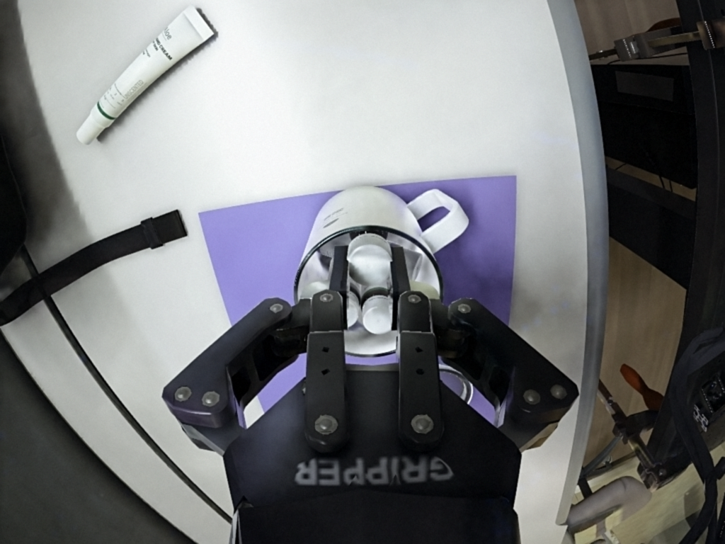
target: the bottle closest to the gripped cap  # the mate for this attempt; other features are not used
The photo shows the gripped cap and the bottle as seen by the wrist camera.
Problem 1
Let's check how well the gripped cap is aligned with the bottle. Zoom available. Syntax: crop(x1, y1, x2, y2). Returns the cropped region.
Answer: crop(320, 190, 430, 300)
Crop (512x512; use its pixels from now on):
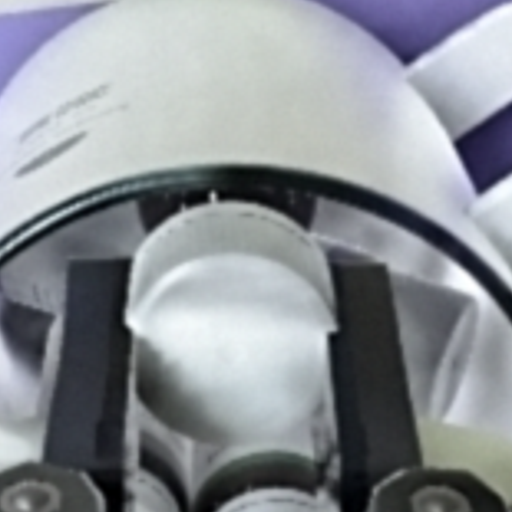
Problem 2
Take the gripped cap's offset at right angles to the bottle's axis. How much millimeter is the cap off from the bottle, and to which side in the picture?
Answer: 1 mm to the left
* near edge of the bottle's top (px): x=225, y=159
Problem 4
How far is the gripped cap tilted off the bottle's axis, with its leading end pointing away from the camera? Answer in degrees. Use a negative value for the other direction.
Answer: -1
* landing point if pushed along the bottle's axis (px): x=221, y=186
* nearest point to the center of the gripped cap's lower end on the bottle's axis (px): x=239, y=337
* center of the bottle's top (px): x=229, y=220
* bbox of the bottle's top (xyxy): [164, 159, 295, 280]
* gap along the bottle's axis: 36 mm
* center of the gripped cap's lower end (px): x=229, y=298
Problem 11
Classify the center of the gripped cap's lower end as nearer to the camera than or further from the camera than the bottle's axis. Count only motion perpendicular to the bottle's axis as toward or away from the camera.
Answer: nearer
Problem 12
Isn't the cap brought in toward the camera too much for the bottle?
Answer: Yes
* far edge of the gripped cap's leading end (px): x=236, y=391
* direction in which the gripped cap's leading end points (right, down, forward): [0.00, -0.44, 0.90]
